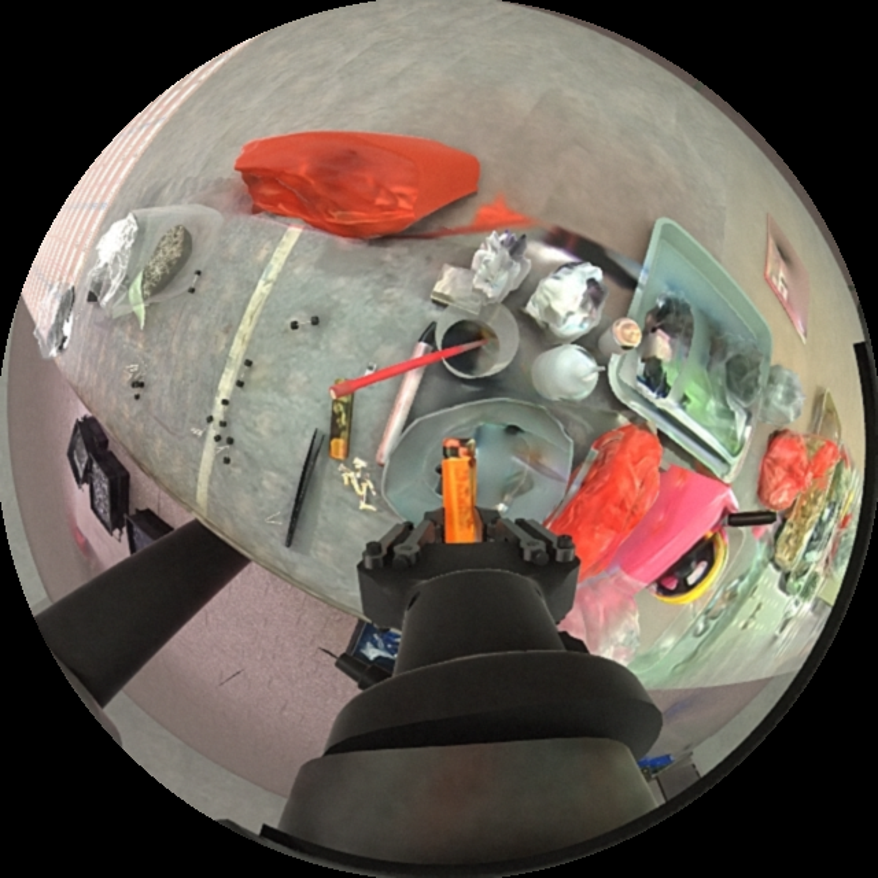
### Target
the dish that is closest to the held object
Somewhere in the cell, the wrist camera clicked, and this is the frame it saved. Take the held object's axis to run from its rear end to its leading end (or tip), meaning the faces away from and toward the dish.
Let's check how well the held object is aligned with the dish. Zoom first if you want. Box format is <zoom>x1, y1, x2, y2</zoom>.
<zoom>280, 220, 700, 640</zoom>
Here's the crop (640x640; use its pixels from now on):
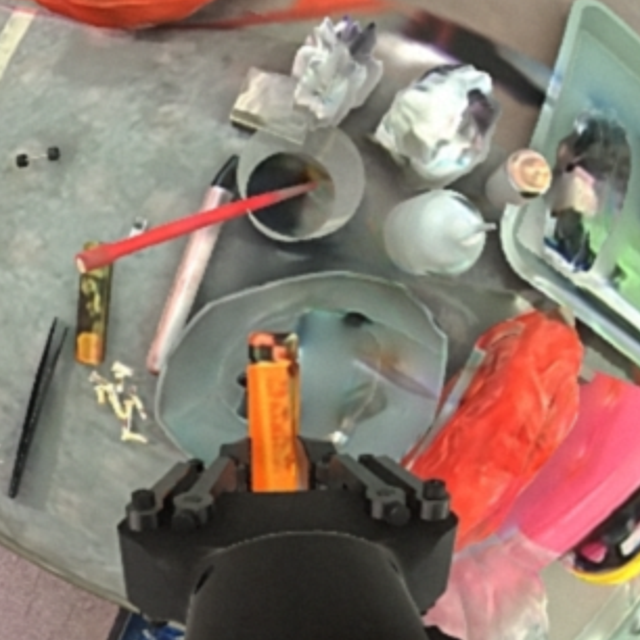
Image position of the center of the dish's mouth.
(305, 388)
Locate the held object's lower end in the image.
(273, 413)
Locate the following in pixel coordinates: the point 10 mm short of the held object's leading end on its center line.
(274, 420)
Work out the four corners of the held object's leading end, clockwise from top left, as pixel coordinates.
(247, 331), (298, 330), (296, 486), (250, 487)
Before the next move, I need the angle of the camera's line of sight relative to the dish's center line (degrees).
17
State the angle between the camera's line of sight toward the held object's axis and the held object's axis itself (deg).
19
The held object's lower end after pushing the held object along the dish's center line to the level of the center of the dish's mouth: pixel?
(271, 397)
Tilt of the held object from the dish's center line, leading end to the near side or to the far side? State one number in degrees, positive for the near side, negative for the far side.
0
